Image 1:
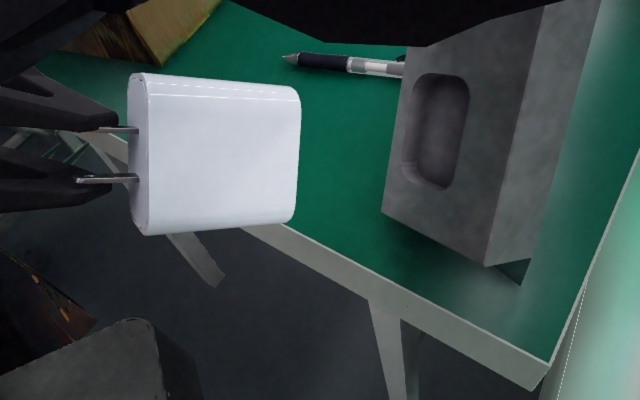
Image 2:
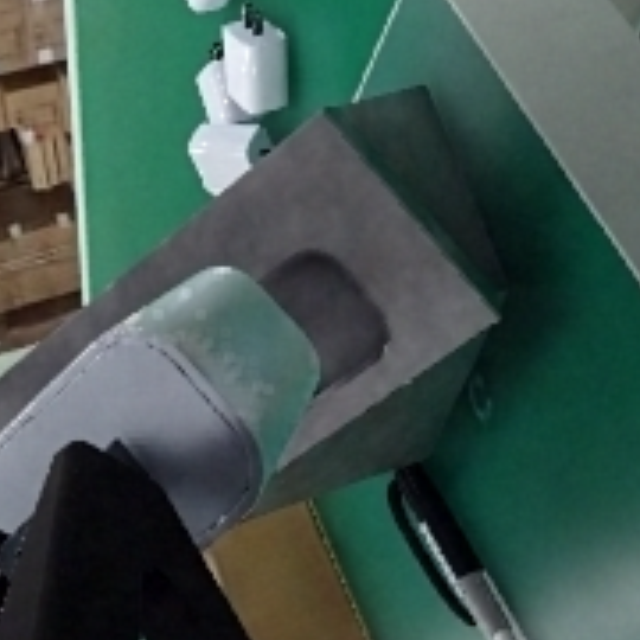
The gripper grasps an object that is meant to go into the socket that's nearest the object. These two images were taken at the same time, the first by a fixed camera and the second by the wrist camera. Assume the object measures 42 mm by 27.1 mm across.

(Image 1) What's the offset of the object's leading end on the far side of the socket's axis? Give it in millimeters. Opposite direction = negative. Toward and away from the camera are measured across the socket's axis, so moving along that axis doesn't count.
-9.8

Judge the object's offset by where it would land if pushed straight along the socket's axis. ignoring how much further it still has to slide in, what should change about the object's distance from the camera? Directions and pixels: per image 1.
make it farther

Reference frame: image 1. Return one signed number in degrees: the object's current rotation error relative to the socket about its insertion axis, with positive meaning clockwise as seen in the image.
-5

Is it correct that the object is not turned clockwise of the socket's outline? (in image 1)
Yes

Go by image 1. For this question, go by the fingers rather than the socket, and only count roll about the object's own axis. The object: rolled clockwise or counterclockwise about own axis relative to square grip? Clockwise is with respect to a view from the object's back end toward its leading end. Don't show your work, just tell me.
counterclockwise
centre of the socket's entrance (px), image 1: (431, 132)
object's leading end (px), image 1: (279, 154)
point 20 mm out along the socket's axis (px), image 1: (395, 131)
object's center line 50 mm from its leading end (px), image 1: (106, 154)
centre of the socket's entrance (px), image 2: (286, 342)
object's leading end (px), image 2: (194, 387)
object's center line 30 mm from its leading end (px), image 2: (132, 453)
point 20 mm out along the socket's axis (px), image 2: (271, 365)
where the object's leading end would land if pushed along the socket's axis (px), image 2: (277, 291)
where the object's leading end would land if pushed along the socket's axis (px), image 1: (448, 153)
